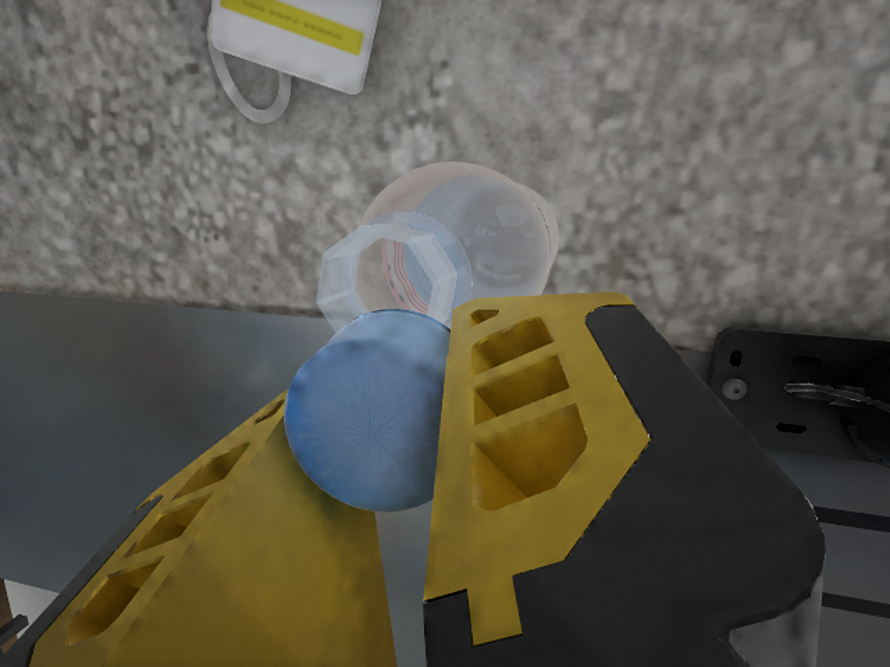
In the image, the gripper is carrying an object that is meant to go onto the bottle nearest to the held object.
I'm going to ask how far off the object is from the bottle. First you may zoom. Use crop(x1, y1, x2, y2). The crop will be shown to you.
crop(150, 130, 570, 550)
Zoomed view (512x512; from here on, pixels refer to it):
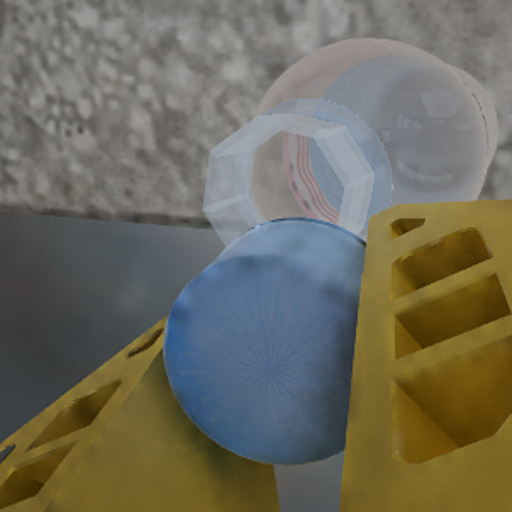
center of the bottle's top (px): [275, 199]
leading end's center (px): [305, 312]
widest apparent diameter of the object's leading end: 201 px
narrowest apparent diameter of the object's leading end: 179 px
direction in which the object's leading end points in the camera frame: [0.16, -0.29, 0.94]
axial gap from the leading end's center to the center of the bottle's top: 4.1 mm
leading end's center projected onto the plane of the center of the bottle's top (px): [313, 304]
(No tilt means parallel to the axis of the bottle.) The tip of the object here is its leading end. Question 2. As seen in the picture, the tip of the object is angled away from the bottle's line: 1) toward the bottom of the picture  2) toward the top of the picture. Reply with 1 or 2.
2
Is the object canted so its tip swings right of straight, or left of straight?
Left
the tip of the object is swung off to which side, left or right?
left
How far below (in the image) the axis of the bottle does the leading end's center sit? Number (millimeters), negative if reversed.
17.6
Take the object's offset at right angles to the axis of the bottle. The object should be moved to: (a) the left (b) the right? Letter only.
a
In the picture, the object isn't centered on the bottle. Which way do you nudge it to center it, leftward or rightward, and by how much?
Leftward, 6.1 mm
